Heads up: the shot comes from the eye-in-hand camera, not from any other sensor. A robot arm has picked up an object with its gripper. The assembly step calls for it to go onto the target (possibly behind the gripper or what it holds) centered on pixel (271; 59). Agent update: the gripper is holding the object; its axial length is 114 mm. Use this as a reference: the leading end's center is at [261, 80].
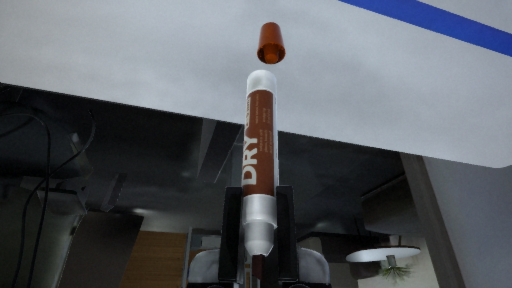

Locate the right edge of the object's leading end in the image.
[276, 80]
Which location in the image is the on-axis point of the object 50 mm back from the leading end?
[260, 146]
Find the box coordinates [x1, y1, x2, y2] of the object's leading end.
[247, 69, 276, 91]
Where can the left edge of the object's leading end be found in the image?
[247, 80]
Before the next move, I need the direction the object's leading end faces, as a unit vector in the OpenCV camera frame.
[0.02, -0.81, 0.59]
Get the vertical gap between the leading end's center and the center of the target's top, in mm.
20.3 mm
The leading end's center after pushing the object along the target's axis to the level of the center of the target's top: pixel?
[261, 56]
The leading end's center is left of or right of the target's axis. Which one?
left
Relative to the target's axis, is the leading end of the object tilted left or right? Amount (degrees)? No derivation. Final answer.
right, 1°
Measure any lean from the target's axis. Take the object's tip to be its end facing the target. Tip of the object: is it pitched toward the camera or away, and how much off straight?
Away, 6°
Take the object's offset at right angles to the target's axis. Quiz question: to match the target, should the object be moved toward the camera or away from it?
Away from it
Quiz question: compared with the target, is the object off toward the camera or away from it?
Toward it
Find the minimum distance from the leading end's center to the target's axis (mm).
7.1 mm
